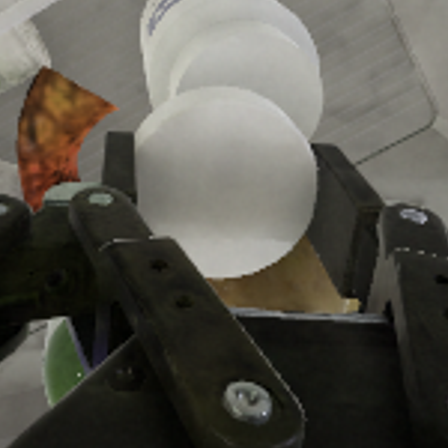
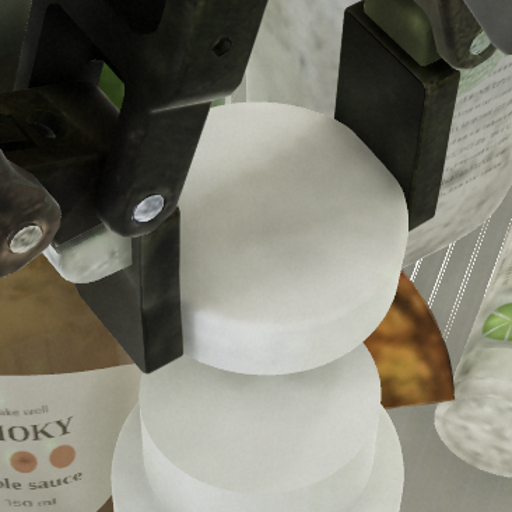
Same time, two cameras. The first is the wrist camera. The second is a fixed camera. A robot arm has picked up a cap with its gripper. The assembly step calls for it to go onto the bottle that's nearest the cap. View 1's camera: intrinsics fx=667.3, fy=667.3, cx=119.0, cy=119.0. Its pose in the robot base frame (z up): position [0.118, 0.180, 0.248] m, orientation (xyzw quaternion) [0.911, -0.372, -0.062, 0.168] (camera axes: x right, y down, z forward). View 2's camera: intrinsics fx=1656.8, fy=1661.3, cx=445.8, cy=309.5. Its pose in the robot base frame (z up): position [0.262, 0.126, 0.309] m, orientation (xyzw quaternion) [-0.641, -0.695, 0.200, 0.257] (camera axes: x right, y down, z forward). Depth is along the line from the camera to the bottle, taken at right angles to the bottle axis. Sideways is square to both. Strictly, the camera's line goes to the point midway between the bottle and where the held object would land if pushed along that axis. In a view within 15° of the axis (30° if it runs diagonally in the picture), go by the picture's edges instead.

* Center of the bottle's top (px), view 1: x=248, y=106
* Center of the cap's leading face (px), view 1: x=214, y=173
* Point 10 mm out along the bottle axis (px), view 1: x=256, y=119
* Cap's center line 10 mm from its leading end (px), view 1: x=220, y=188
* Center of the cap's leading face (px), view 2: x=260, y=257
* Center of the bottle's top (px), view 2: x=260, y=389
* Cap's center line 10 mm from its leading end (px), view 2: x=264, y=221
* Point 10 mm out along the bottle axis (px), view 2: x=261, y=355
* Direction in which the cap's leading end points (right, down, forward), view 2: [-0.15, 0.56, 0.82]
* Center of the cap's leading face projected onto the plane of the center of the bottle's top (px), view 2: x=259, y=309
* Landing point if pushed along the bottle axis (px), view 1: x=207, y=151
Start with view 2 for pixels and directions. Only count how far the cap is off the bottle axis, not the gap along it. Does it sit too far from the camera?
Yes.
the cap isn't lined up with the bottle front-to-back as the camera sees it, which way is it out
back, away from the camera
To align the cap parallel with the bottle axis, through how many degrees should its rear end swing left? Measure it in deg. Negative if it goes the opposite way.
2.9
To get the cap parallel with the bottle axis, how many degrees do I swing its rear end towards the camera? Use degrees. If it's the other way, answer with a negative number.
-3.4
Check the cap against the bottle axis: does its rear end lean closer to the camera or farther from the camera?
Closer
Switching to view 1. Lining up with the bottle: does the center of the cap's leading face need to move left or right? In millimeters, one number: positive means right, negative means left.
15.4
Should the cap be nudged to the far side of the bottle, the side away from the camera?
No
